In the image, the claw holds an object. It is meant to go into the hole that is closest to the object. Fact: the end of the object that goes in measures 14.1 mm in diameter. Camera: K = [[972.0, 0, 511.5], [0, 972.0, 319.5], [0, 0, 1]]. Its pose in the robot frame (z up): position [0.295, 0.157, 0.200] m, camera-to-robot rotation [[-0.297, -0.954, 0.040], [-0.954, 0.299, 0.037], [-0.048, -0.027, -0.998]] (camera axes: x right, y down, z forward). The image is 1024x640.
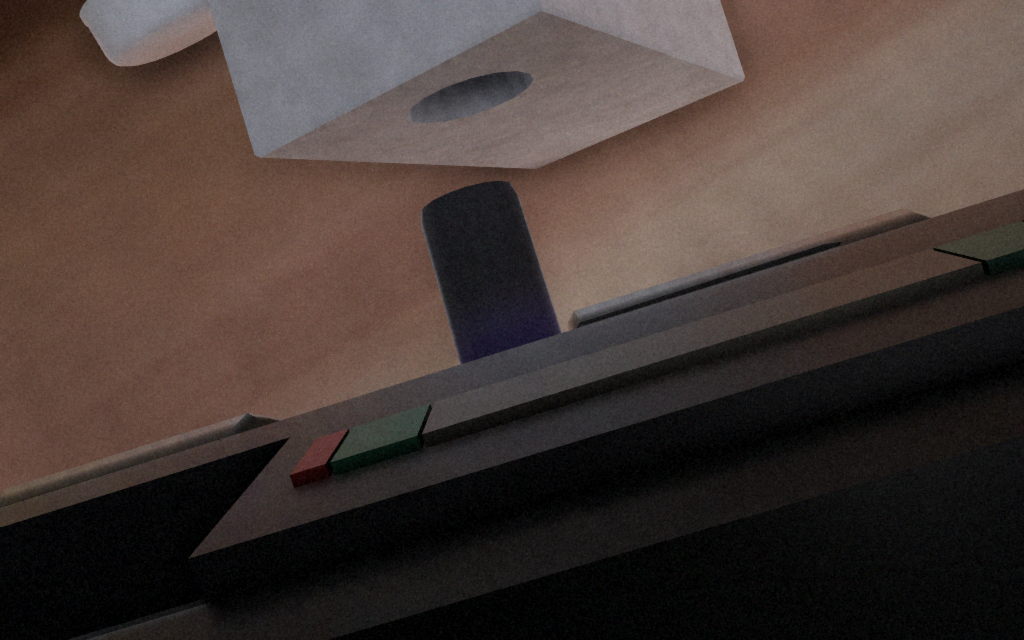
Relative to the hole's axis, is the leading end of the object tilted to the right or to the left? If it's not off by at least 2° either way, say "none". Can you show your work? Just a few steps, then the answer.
Leading end at (466, 199)
10 mm back along its center line: (488, 268)
If it were straight, that would be at (488, 269)
The difference has a component of 0.5 px to the right
At about 7.32 px/mm, that's 0.5 / 7.32 = 0.1 mm
Its rear end leans asin(0.1 / 10) = 1° that way, so its leading end points to the left
Final answer: none
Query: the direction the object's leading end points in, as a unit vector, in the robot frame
[1.00, 0.01, -0.08]
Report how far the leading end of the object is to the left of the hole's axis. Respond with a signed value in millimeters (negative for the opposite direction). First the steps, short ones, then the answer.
Leading end at (466, 199), hole at (470, 98)
Gap along the axis ≈ 13.3 mm
Pushed straight in, it lands at (438, 108)
Its miss has a component of 33.9 px to the left
Scale that way ≈ 7.24 px/mm
Offset = 33.9 / 7.24 = 4.7 mm
Final answer: 4.7
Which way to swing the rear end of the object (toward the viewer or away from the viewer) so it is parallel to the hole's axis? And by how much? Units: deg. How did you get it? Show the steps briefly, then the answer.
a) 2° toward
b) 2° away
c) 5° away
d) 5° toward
Leading end at (466, 199)
10 mm back along its center line: (488, 268)
If it were straight, that would be at (488, 269)
The difference has a component of 0.6 px toward the viewer
At about 0.73 px/mm, that's 0.6 / 0.73 = 0.8 mm
Its rear end leans asin(0.8 / 10) = 5° that way, so its leading end points away from the viewer
Final answer: c
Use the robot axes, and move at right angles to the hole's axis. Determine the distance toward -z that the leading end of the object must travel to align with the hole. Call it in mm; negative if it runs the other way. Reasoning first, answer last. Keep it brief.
Move to the right ≈ 4.7 mm, along [0.00, -1.00, -0.03]
Move away from the viewer ≈ 0.2 mm, along [0.00, 0.03, -1.00]
z: 4.7 × -0.03 + 0.2 × -1.0 = -0.3 mm
Final answer: 0.3
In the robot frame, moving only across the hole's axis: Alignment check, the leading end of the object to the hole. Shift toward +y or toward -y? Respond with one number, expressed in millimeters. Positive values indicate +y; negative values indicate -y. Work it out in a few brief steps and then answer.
Move to the right ≈ 4.7 mm, along [0.00, -1.00, -0.03]
Move away from the viewer ≈ 0.2 mm, along [0.00, 0.03, -1.00]
y: 4.7 × -1.0 + 0.2 × 0.03 = -4.7 mm
Final answer: -4.7
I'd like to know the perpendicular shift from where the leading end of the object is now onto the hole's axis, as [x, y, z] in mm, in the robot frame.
[0.0, -4.7, -0.3]
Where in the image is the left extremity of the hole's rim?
(407, 118)
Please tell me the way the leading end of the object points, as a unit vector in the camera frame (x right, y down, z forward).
[-0.30, -0.95, 0.12]
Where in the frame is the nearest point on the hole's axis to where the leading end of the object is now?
(499, 189)
